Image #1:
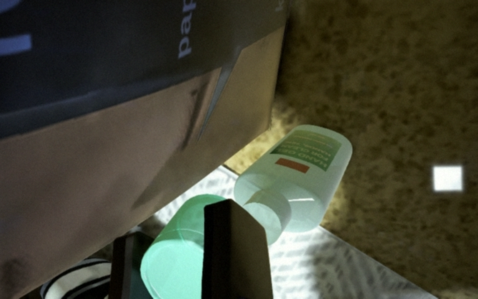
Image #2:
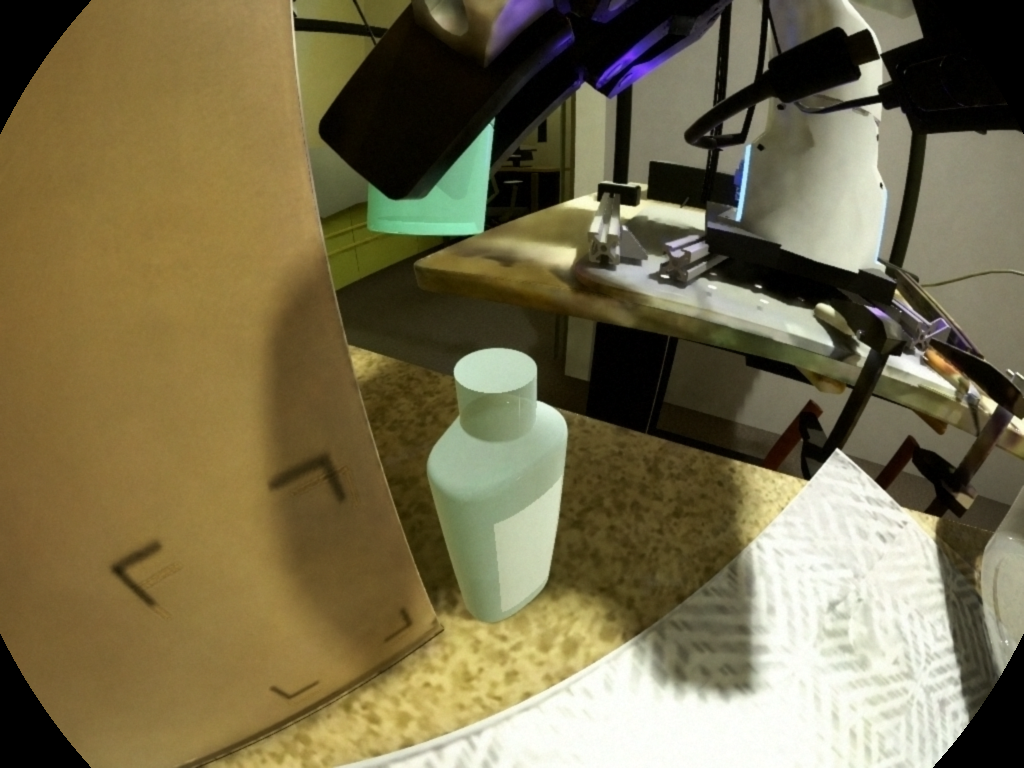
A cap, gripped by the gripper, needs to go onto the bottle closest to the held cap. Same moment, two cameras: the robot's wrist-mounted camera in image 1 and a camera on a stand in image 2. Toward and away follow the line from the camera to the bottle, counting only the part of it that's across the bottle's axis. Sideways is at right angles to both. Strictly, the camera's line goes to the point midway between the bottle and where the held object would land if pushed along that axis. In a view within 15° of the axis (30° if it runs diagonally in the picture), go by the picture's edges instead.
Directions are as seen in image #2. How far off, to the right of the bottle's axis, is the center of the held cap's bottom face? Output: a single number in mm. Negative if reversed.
-11.9

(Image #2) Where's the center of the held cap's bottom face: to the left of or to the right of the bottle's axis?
Left
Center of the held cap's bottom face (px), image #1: [212, 227]
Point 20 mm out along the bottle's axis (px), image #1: [236, 252]
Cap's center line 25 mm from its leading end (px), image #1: [183, 278]
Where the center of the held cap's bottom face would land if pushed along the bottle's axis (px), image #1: [247, 190]

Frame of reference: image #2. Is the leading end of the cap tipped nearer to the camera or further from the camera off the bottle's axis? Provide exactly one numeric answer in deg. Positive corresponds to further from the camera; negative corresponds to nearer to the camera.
-6

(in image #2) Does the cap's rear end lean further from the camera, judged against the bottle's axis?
Yes
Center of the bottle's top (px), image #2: [495, 368]
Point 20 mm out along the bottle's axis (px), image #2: [491, 277]

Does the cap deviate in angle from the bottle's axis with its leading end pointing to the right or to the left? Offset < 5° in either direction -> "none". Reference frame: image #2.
Left

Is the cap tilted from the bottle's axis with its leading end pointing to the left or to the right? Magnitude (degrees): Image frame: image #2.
Left, 8°
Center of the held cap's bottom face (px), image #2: [425, 229]
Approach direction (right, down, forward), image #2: [0.01, 0.82, 0.57]
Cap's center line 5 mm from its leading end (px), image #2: [426, 203]
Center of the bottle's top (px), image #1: [258, 224]

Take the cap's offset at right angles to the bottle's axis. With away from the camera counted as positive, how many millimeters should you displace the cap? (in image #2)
-6.3 mm

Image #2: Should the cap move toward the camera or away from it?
toward
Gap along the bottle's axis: 29.0 mm
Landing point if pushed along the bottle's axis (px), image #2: [439, 358]

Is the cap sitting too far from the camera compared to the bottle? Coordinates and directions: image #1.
No

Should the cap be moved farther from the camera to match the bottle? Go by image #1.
Yes

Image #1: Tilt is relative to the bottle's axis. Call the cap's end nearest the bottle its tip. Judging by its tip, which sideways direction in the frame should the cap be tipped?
Right
